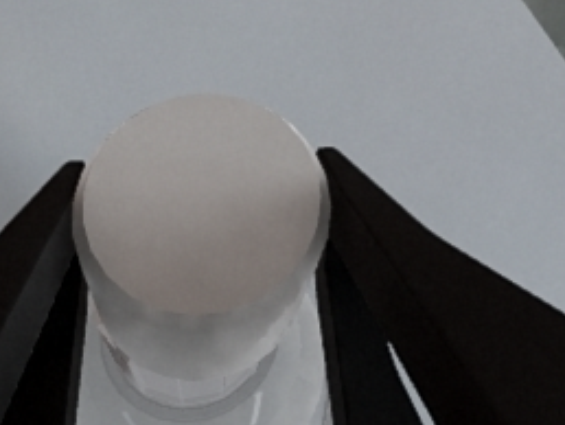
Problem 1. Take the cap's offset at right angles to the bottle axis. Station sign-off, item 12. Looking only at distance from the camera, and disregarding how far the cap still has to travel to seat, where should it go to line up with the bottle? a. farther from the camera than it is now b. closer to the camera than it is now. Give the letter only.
b

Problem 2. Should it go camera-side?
Yes.

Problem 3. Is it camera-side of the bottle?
No.

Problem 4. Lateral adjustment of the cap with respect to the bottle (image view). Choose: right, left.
Left

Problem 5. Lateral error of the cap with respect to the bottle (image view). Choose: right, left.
Right
